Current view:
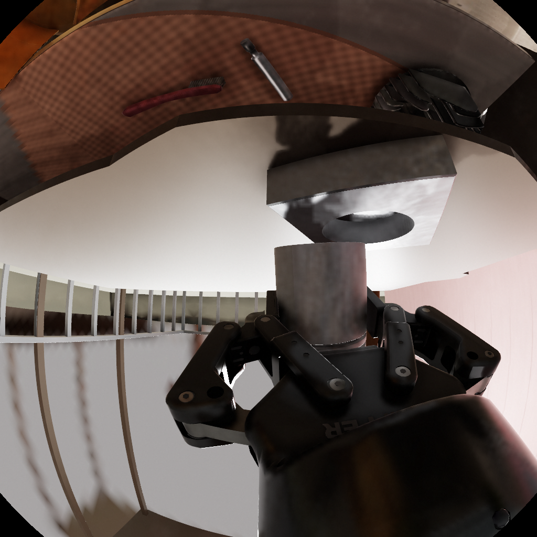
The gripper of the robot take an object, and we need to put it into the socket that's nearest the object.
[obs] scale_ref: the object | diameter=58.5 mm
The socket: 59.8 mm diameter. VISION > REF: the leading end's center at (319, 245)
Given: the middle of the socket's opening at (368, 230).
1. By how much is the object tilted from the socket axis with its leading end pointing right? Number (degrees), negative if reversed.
0.4

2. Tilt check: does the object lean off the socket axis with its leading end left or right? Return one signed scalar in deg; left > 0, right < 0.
-0.4

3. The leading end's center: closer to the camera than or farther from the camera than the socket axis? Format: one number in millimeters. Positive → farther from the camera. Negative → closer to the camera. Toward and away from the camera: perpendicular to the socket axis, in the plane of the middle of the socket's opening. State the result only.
1.9

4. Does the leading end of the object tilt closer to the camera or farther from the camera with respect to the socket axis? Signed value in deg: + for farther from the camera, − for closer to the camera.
-13.3
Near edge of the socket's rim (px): (372, 210)
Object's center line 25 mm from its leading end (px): (321, 284)
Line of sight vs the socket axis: 70.7°
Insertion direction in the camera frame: [0.01, -0.98, 0.19]
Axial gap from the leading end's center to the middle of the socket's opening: 7.7 mm
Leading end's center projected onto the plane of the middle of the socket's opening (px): (319, 234)
